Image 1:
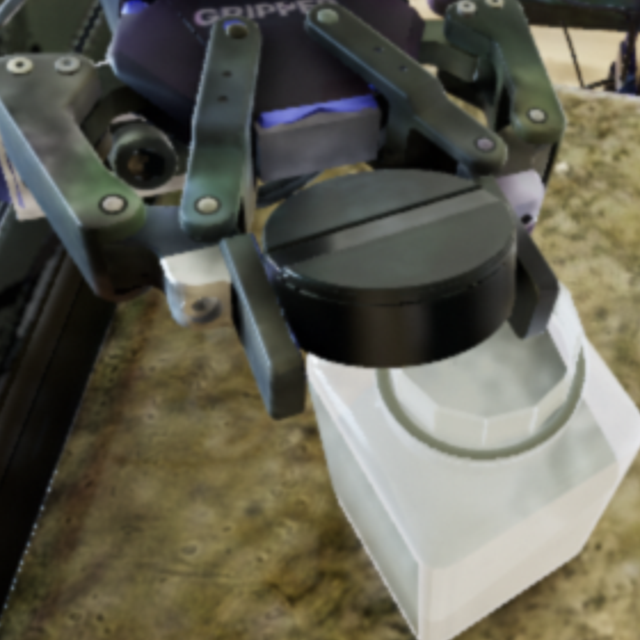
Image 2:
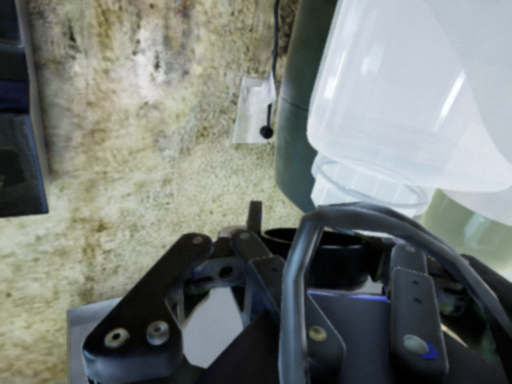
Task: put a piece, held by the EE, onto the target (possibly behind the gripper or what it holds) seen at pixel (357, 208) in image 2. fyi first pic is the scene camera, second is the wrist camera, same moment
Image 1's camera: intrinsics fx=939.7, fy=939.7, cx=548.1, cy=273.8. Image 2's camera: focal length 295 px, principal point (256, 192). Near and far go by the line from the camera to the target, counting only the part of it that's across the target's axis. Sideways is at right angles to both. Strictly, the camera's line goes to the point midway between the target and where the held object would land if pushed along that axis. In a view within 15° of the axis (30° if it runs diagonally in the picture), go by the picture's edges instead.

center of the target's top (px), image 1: (485, 330)
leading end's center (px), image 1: (395, 296)
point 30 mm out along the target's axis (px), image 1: (494, 268)
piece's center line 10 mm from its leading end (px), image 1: (392, 259)
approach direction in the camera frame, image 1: [-0.12, 0.51, 0.85]
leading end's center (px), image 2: (313, 236)
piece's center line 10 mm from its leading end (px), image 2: (311, 255)
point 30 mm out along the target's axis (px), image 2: (338, 253)
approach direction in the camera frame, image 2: [0.20, -0.87, -0.46]
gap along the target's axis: 16 mm
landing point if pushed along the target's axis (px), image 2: (322, 209)
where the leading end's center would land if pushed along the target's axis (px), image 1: (396, 327)

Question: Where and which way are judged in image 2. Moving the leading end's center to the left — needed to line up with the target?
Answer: no

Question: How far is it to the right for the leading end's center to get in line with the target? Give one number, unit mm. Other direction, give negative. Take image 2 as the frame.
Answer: 15

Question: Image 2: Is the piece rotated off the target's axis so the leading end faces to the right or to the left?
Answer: left

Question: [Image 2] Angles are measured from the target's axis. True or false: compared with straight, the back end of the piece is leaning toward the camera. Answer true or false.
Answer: true

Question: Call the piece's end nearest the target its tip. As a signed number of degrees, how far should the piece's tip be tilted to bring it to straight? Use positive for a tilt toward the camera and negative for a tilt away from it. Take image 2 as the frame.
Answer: +22°

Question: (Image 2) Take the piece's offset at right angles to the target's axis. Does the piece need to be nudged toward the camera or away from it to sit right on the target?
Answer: Away from it

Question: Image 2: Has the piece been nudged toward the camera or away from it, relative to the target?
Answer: Toward it
